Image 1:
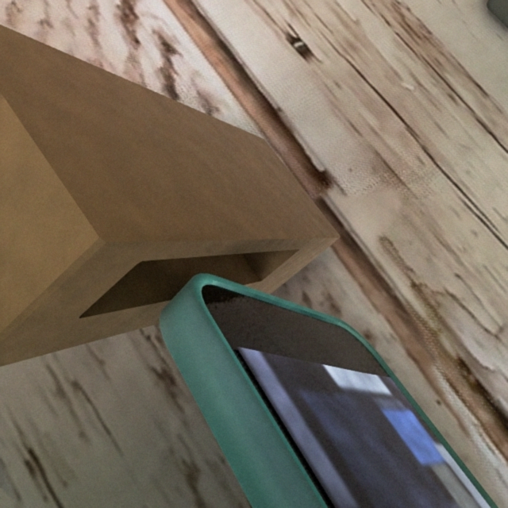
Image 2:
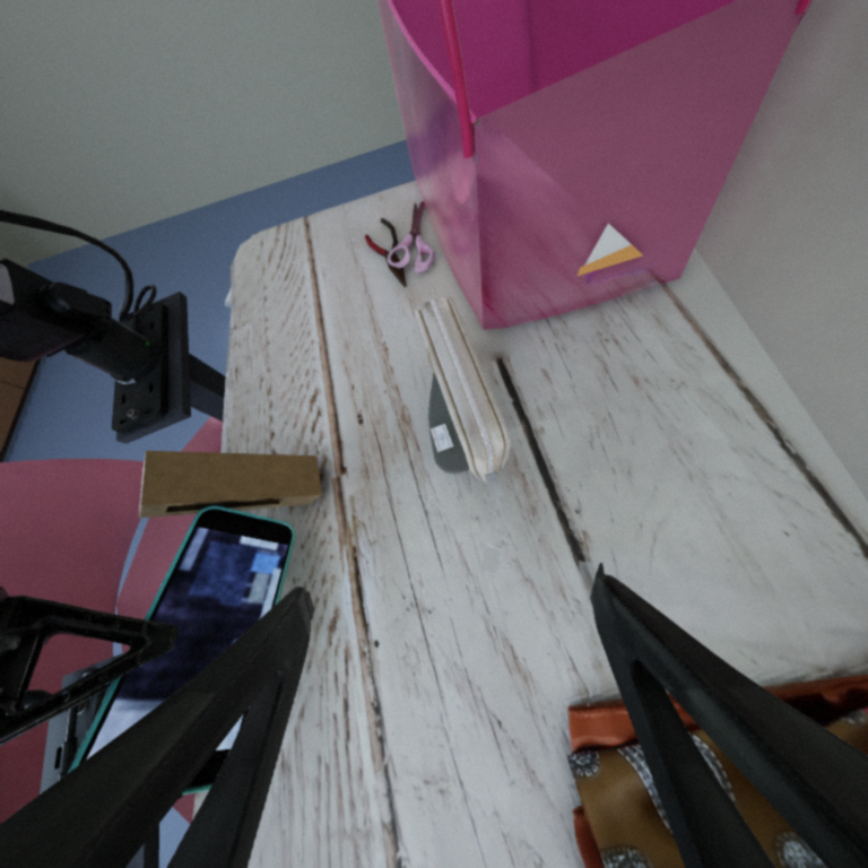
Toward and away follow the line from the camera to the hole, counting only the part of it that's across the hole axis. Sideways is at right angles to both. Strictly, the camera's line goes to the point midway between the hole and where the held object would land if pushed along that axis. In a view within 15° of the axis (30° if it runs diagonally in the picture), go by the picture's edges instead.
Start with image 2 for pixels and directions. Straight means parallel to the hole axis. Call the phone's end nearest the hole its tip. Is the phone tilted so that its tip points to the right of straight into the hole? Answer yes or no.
yes
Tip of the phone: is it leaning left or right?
Right.
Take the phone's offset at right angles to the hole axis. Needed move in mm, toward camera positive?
5.6 mm
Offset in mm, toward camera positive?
-5.6 mm
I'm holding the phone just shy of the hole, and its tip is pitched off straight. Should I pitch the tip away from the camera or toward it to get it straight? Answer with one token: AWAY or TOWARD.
TOWARD
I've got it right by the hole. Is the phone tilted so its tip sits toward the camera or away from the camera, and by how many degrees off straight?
Tip away from the camera, 11°
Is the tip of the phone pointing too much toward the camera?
No
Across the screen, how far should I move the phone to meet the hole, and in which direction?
15.4 mm to the left
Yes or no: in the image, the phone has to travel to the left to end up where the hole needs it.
Yes
